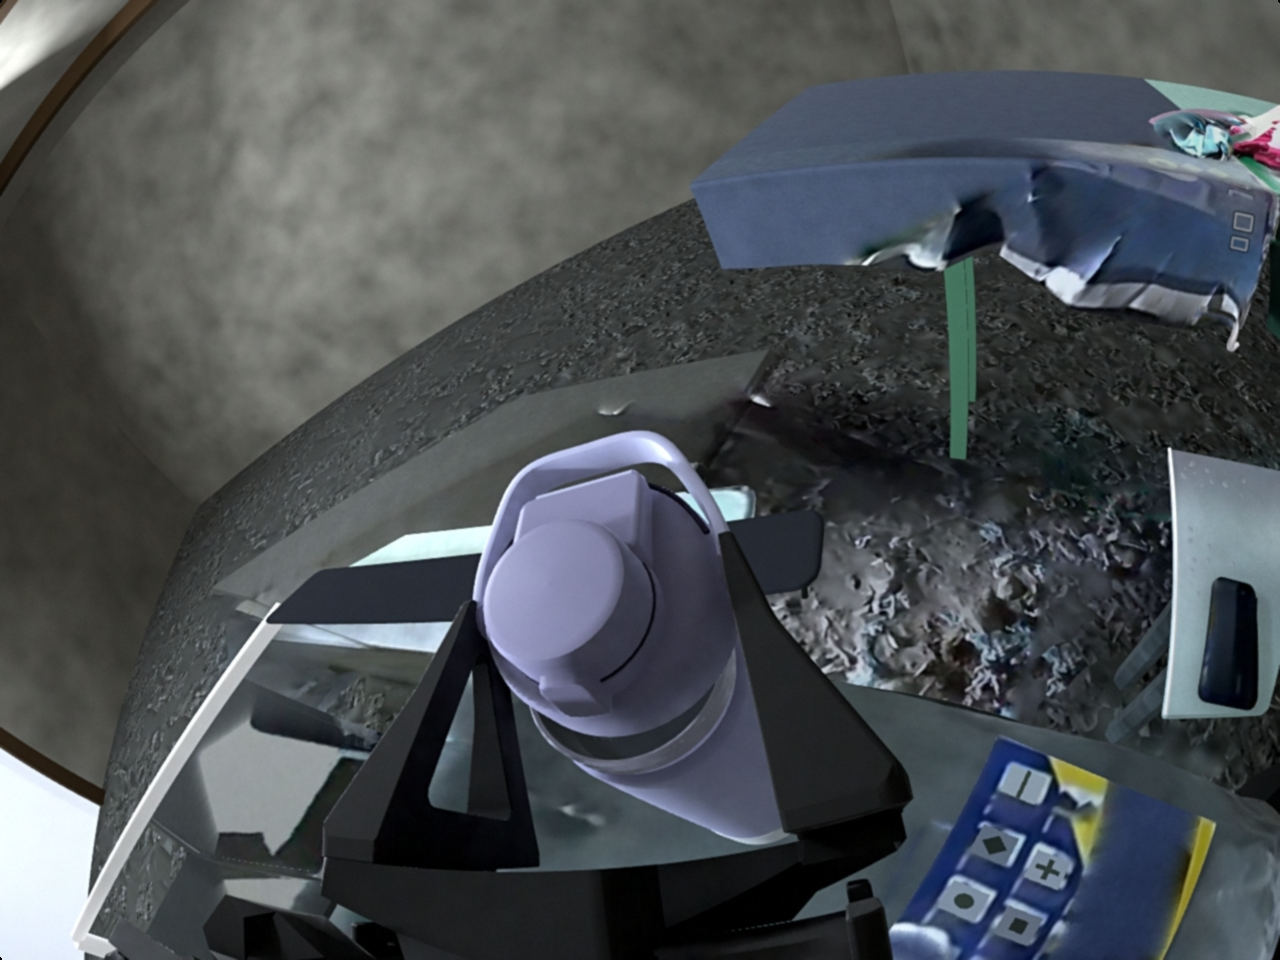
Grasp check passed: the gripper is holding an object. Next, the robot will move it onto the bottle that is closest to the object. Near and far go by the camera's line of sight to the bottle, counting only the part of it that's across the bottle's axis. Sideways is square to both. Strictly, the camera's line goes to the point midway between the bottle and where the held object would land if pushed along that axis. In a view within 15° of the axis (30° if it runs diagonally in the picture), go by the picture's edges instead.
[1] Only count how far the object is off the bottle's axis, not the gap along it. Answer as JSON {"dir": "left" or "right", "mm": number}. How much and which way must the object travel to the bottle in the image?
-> {"dir": "left", "mm": 8.7}
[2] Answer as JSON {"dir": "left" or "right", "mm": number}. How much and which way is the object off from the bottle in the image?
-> {"dir": "right", "mm": 8.7}
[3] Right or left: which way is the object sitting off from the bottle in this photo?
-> right
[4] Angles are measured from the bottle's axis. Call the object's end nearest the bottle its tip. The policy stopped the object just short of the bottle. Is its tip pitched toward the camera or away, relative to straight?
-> Its tip is pitched away from the camera.
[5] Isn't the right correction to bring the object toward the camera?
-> Yes
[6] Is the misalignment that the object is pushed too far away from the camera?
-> Yes
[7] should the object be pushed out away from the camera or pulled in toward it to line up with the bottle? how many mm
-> pulled in toward the camera, 5.7 mm
